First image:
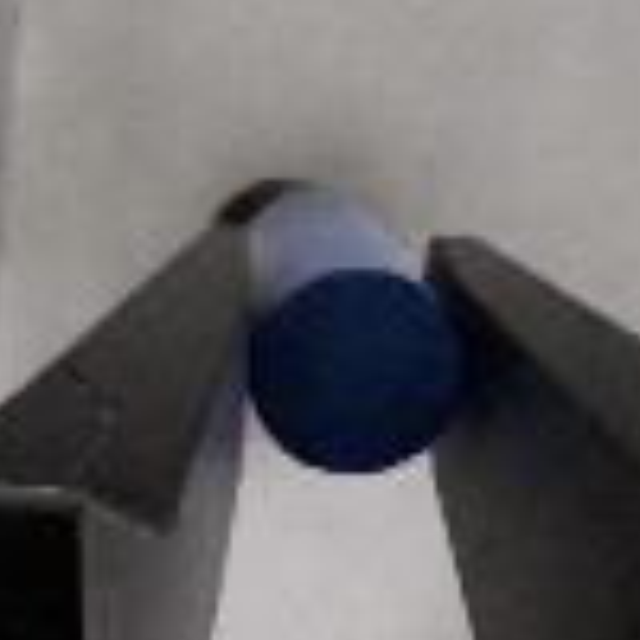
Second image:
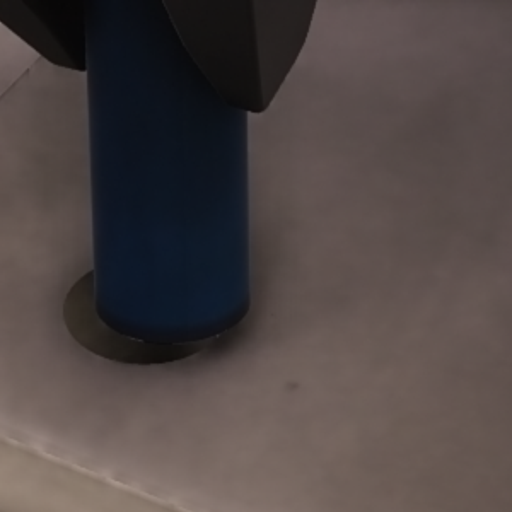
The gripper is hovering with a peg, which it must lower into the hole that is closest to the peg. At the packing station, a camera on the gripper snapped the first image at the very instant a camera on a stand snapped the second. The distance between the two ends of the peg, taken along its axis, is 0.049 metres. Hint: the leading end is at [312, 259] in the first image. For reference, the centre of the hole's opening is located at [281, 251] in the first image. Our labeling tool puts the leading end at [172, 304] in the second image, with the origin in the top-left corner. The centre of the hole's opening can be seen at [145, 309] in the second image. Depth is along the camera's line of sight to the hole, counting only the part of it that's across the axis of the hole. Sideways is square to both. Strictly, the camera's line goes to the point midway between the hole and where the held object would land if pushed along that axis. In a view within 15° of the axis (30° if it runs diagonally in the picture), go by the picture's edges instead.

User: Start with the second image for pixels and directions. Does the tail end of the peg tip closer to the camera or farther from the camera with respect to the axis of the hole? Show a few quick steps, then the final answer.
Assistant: Leading end at [172, 304]
30 mm back along its center line: [166, 51]
If it were straight, that would be at [171, 75]
The difference has a component of 26.6 px farther from the camera
At about 6.25 px/mm, that's 26.6 / 6.25 = 4.3 mm
Its tail end leans asin(4.3 / 30) = 8° that way, so its leading end points closer to the camera
Answer: Farther
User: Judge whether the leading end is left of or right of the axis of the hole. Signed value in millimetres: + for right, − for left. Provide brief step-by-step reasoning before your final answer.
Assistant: Leading end at [172, 304], hole at [145, 309]
Gap along the axis ≈ 2.1 mm
Pushed straight in, it lands at [172, 320]
Its miss has a component of 27.0 px right
Scale that way ≈ 9.73 px/mm
Offset = 27.0 / 9.73 = 2.8 mm
Answer: 2.8
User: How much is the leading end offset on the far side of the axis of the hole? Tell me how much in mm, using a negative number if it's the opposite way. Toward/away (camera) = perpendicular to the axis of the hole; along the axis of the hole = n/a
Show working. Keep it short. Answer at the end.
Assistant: The second image: leading end at [172, 304], hole at [145, 309]
The first image: leading end at [312, 259], hole at [281, 251]
Let g be the gap along the axis, d the offset away from the second image's camera, and s the offset to the right in the second image
s ≈ 2.8 mm
In the second image it looks 0.4 mm out along the axis: 0.76 g + 0.65 d = 0.4
In the first image it looks 2.2 mm out along the axis: 0.31 g - 0.95 d - 0.05 s = 2.2
Solving: g = 2.1 mm, d = -1.8 mm
Answer: -1.8
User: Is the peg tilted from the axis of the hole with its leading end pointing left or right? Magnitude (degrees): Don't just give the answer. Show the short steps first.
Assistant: Leading end at [172, 304]
30 mm back along its center line: [166, 51]
If it were straight, that would be at [171, 75]
The difference has a component of 4.6 px left
At about 10.09 px/mm, that's 4.6 / 10.09 = 0.5 mm
Its tail end leans asin(0.5 / 30) = 1° that way, so its leading end points right
Answer: Right, 1 degree
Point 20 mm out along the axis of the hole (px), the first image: [305, 310]
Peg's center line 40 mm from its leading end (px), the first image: [347, 346]
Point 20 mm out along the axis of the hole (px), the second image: [144, 159]
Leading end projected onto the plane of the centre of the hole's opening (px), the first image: [310, 254]
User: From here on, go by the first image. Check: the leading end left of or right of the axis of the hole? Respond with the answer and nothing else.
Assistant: Right
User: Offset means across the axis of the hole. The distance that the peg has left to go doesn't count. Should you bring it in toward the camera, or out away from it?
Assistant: In toward the camera
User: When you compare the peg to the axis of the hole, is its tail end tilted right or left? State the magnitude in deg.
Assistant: Left, 1 degree
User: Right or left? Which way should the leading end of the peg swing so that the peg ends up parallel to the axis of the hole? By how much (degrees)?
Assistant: Left, 1 degree
